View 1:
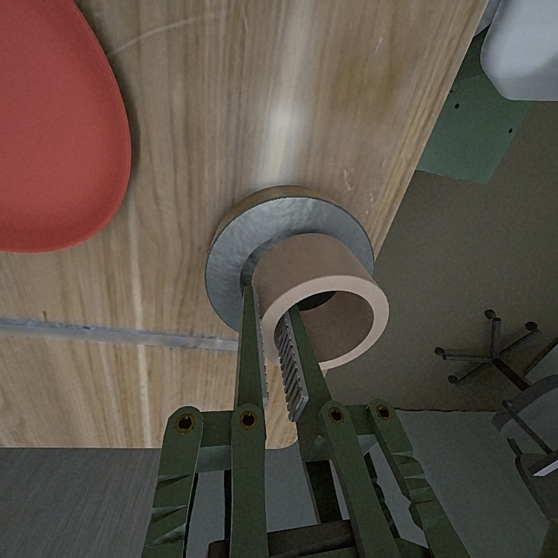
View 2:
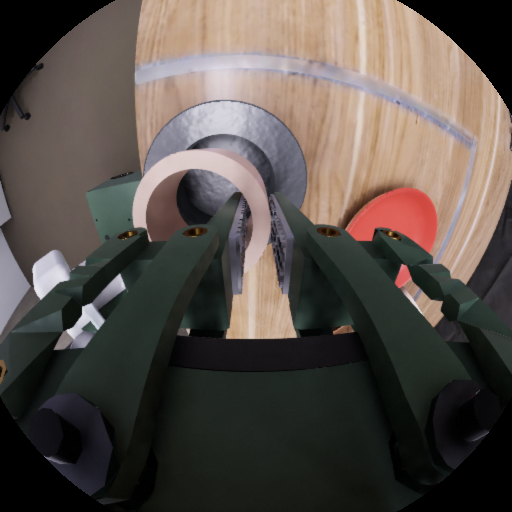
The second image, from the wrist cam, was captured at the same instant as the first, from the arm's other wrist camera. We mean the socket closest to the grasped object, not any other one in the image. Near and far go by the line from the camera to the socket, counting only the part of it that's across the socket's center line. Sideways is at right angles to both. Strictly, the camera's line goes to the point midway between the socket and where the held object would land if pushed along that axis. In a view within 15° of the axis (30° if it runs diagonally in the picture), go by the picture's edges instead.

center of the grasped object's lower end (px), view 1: (304, 281)
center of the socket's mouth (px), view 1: (291, 283)
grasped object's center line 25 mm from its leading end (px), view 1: (313, 303)
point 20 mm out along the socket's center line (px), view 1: (295, 297)
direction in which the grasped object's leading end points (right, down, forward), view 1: [-0.15, -0.57, 0.81]
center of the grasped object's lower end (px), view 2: (213, 200)
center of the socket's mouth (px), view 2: (222, 186)
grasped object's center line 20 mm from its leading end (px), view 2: (207, 208)
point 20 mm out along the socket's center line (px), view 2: (220, 194)
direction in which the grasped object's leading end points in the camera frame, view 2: [0.00, -0.51, 0.86]
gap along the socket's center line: 9.9 mm
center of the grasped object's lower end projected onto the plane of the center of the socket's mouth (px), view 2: (215, 196)
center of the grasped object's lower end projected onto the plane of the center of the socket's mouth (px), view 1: (302, 275)

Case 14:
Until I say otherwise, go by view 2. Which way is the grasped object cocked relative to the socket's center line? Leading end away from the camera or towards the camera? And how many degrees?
3° away

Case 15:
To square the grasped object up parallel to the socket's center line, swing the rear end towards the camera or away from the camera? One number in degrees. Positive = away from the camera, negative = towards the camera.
3

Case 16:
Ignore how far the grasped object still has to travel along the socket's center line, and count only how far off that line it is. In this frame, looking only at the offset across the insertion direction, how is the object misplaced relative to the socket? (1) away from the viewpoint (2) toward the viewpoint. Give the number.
1

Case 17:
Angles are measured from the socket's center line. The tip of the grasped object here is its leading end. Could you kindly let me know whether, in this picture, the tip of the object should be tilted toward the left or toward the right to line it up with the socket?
The tip should be tilted toward the left.

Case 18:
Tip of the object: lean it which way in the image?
Left

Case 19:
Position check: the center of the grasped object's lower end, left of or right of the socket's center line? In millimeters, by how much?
3.1 mm left

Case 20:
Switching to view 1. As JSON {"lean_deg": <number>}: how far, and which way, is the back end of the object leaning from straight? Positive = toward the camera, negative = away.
{"lean_deg": -6}

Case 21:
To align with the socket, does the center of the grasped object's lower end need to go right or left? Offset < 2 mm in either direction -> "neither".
left

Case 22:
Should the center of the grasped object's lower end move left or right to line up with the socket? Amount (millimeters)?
9.6 mm left
